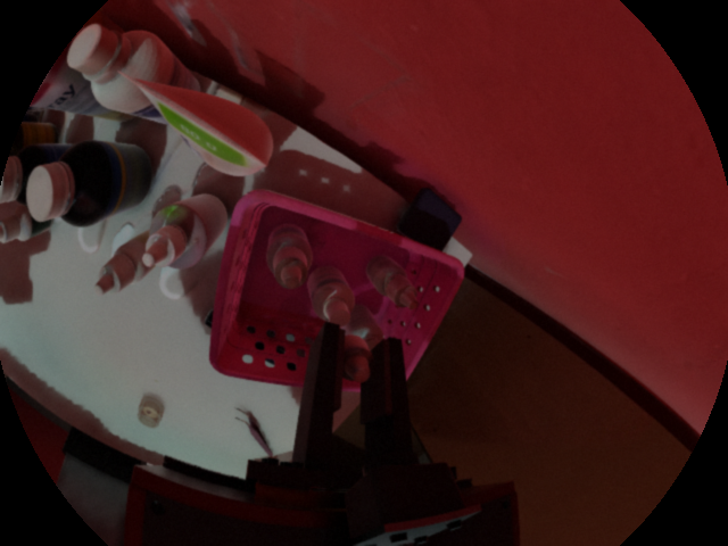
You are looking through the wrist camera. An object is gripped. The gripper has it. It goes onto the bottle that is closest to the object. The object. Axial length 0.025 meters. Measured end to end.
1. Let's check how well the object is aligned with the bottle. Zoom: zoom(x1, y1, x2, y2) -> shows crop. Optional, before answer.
zoom(270, 290, 400, 420)
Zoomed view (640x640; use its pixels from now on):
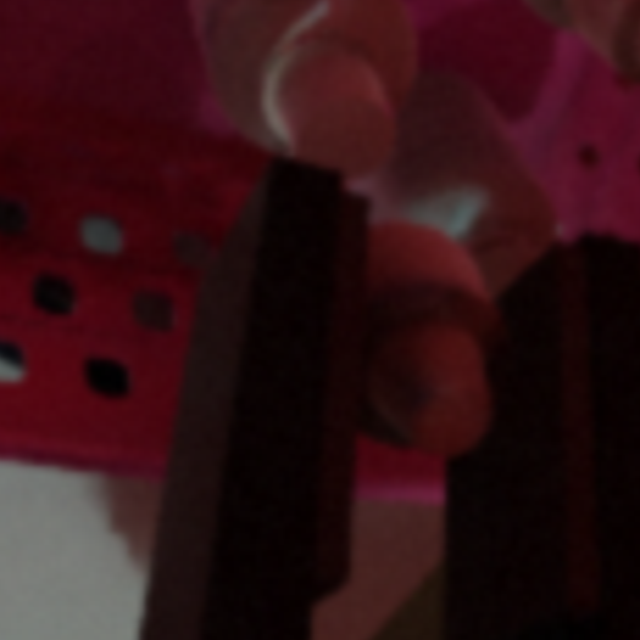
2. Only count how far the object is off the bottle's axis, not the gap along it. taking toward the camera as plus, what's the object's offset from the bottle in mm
+2.5 mm
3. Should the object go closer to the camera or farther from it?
Farther
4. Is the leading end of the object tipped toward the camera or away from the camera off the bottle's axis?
away
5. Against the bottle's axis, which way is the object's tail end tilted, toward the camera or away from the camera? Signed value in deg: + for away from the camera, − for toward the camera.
-16
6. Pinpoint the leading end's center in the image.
(389, 306)
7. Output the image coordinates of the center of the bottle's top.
(346, 141)
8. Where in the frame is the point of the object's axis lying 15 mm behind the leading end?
(422, 370)
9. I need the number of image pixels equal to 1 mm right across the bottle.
7.8
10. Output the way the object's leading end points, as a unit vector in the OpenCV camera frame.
[-0.26, -0.12, 0.96]
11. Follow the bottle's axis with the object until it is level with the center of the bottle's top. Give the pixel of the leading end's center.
(321, 133)
